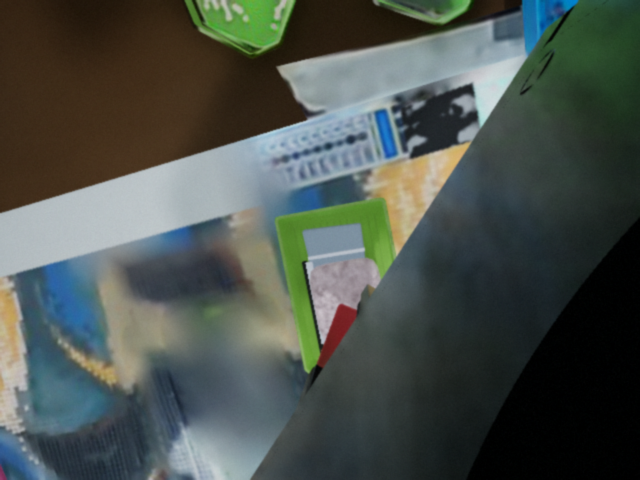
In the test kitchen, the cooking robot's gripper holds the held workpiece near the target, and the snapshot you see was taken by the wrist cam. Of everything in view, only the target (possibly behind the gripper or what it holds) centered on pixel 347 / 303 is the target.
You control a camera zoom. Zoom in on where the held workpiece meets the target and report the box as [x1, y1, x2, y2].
[230, 210, 460, 440]
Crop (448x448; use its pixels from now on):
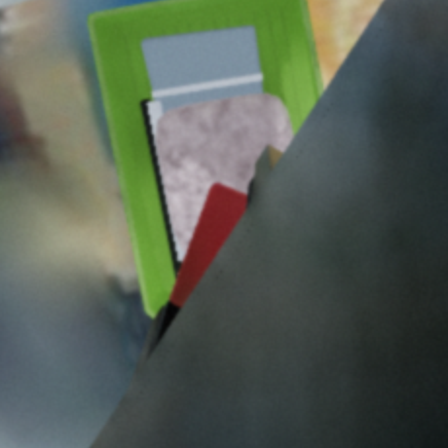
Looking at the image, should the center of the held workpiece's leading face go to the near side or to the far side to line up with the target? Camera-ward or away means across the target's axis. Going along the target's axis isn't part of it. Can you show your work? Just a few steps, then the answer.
Leading end at [257, 268], target at [229, 181]
Gap along the axis ≈ 50.0 mm
Pushed straight on, it lands at [268, 175]
Its miss has a component of 14.0 px to the near side
Scale that way ≈ 4.33 px/mm
Offset = 14.0 / 4.33 = 3.2 mm
So: Far side
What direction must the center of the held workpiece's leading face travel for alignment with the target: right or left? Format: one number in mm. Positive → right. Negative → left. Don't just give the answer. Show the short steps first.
Leading end at [257, 268], target at [229, 181]
Gap along the axis ≈ 50.0 mm
Pushed straight on, it lands at [268, 175]
Its miss has a component of 36.7 px right
Scale that way ≈ 4.55 px/mm
Offset = 36.7 / 4.55 = 8.1 mm
So: -8.1
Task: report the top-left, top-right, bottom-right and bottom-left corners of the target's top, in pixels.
[154, 120], [280, 101], [304, 242], [181, 258]
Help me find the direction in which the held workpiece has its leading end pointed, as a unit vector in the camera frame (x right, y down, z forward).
[0.14, -0.15, 0.98]
